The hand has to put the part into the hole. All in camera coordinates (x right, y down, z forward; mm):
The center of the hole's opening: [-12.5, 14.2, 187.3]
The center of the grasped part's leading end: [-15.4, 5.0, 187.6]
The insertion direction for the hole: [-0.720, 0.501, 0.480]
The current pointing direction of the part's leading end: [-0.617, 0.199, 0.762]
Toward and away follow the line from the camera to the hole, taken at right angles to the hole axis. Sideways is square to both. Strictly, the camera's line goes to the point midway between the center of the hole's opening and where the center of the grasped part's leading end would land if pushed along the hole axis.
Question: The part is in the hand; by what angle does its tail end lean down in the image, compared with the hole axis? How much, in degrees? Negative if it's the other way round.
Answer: +10.9

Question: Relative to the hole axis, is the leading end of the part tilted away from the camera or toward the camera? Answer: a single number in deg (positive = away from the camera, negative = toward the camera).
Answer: +22.2

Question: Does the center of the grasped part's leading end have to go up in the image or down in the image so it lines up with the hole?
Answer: Down
